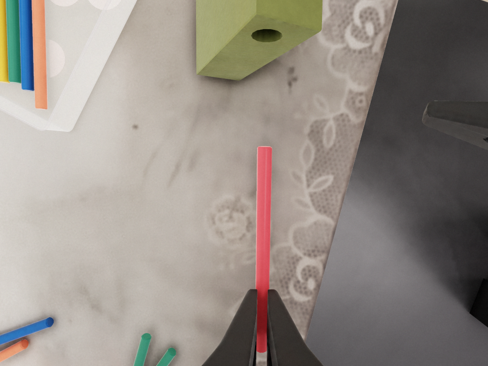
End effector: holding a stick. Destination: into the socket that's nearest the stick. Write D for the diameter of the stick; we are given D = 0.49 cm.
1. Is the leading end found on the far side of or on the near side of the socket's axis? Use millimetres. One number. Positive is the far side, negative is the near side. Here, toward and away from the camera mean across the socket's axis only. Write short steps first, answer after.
Leading end at (264, 146), socket at (266, 36)
Gap along the axis ≈ 33.6 mm
Pushed straight in, it lands at (265, 40)
Its miss has a component of 4.5 px to the far side
Scale that way ≈ 1.33 px/mm
Offset = 4.5 / 1.33 = 3.4 mm
Answer: 3.4
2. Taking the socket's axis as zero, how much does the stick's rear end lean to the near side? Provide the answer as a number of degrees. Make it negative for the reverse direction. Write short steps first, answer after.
If it were straight, the stick would be seen about 88° from end-on
It's seen about 94° from end-on
Its rear end leans 94 - 88 = 6° to the far side, so its leading end points to the near side
Answer: -6
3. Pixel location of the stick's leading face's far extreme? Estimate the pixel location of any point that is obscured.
(264, 146)
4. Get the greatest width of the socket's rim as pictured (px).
31 px
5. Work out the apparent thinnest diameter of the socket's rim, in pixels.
13 px
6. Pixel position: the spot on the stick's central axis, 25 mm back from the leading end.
(263, 219)
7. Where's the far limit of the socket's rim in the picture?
(266, 42)
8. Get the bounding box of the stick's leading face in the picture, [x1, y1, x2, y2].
[257, 146, 272, 147]
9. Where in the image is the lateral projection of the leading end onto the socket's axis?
(265, 146)
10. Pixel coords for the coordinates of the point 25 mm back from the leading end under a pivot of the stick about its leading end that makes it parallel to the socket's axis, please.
(263, 221)
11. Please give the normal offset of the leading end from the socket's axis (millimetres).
3.4 mm
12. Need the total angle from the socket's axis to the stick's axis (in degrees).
6 deg
